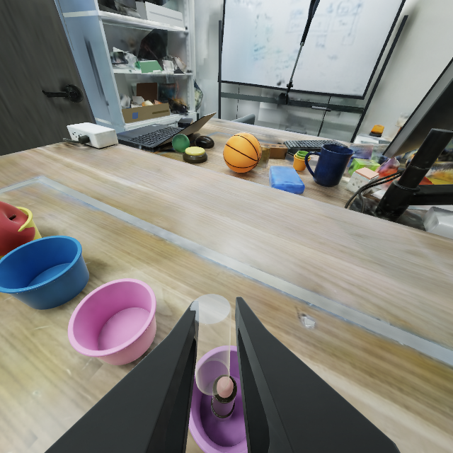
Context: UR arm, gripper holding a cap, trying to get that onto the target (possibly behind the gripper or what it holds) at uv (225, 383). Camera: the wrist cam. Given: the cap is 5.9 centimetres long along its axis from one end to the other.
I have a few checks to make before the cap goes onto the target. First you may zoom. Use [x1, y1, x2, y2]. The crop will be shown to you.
[160, 330, 260, 430]
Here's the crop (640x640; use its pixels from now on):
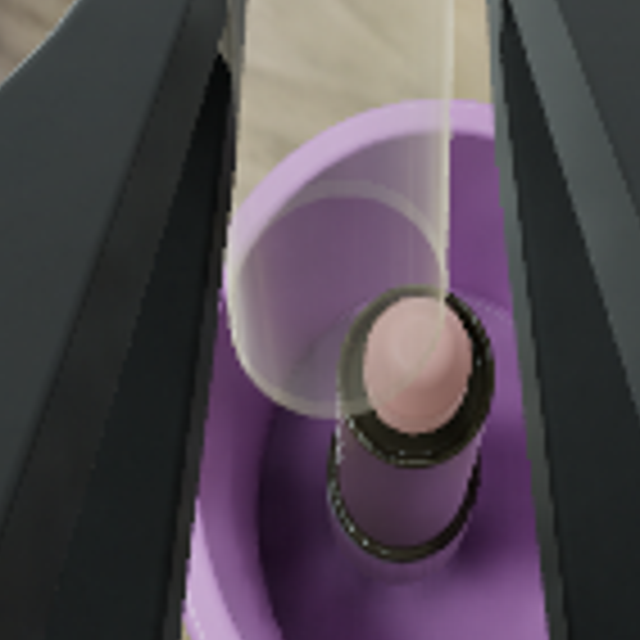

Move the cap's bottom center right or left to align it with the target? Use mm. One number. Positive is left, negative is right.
-8

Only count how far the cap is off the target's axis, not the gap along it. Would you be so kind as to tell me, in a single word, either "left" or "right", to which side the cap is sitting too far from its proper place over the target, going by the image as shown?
left

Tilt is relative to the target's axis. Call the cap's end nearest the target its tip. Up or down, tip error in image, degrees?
Down 13°

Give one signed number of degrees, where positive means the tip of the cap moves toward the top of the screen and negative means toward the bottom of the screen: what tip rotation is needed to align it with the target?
13

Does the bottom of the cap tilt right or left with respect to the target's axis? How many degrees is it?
2 degrees right

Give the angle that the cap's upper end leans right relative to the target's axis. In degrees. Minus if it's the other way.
-2

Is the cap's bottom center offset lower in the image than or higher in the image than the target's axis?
higher

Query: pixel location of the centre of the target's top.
(419, 344)

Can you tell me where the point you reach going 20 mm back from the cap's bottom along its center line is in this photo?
(337, 172)

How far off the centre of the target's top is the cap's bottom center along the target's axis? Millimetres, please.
Unclear from nearly end-on: probably 0 to 11 mm. A side view would settle it.

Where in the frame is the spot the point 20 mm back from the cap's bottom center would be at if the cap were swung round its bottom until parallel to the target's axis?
(341, 228)

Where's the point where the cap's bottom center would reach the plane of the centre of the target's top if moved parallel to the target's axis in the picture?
(338, 319)
